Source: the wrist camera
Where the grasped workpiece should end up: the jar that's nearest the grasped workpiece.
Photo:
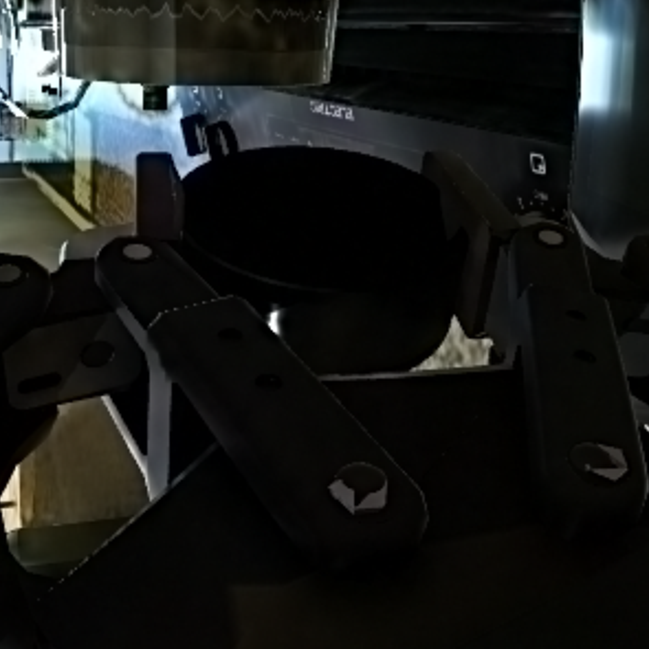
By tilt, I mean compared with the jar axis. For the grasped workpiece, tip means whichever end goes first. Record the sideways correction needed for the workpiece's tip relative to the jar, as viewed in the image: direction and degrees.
Left, 2°

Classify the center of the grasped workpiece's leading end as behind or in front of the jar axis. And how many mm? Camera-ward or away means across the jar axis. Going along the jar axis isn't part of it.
Hard to tell from this view: probably between 9 mm in front and 8 mm behind. I'd look again from closer, or from another side.

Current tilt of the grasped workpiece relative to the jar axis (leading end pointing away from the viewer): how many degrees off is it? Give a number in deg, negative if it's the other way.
-16

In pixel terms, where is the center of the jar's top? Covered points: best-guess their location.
x=193, y=76

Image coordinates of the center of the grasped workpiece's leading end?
x=320, y=208

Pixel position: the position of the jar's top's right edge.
x=331, y=80

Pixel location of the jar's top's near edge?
x=179, y=86

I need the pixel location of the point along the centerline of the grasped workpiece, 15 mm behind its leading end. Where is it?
x=311, y=278

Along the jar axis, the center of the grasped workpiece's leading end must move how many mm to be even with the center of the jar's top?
23 mm

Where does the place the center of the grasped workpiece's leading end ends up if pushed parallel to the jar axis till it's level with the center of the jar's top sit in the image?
x=326, y=81
